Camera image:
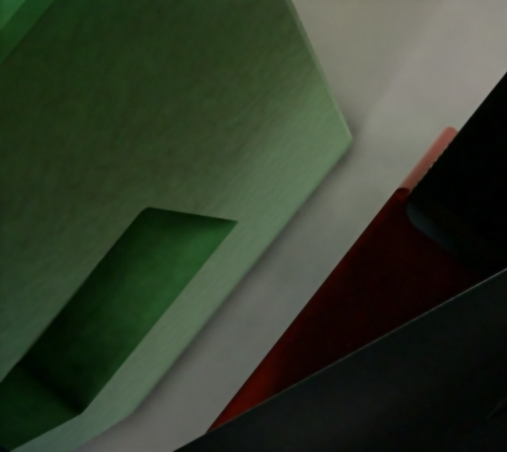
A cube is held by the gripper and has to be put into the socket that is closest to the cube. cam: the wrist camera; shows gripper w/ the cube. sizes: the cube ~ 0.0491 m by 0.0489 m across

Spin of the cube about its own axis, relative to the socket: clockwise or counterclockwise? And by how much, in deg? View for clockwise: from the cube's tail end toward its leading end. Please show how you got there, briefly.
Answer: Across its leading end, its midline runs from (261, 360) to (429, 146)
Matched to the socket, that would run from (246, 380) to (431, 144)
So it's rolled about 22° counterclockwise
So: Counterclockwise, 22°
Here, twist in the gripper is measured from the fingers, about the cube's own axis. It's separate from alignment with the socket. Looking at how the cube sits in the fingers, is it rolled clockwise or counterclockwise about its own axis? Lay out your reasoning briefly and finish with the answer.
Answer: Across its leading end, its midline runs from (261, 360) to (429, 146)
Square in the fingers, that would run from (256, 367) to (431, 144)
So it's rolled about 6° counterclockwise
So: Counterclockwise
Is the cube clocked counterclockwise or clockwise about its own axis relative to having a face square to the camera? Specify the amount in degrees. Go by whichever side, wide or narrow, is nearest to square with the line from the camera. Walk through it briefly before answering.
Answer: Across its leading end, its midline runs from (261, 360) to (429, 146)
Square to the camera, that would run from (244, 383) to (430, 146)
So it's rolled about 26° counterclockwise
So: Counterclockwise, 26°
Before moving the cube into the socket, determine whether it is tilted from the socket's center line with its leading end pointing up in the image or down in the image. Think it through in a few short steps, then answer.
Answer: Leading end at (339, 262)
10 mm back along its center line: (387, 299)
If it were straight, that would be at (386, 300)
The difference has a component of 1.7 px up in the image
At about 6.07 px/mm, that's 1.7 / 6.07 = 0.3 mm
Its tail end leans asin(0.3 / 10) = 2° that way, so its leading end points down in the image
So: Down
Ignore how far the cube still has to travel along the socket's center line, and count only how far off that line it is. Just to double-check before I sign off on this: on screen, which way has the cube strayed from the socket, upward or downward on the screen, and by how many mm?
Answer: Upward, 32.2 mm
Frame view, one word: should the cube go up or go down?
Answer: down
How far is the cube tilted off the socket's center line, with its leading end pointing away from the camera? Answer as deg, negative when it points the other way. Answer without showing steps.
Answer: -3
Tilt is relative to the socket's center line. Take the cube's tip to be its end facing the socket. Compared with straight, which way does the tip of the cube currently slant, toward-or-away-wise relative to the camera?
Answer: Toward the camera
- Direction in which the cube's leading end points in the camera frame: [-0.79, -0.62, -0.04]
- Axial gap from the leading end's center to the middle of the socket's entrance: 22.5 mm
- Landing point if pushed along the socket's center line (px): (232, 175)
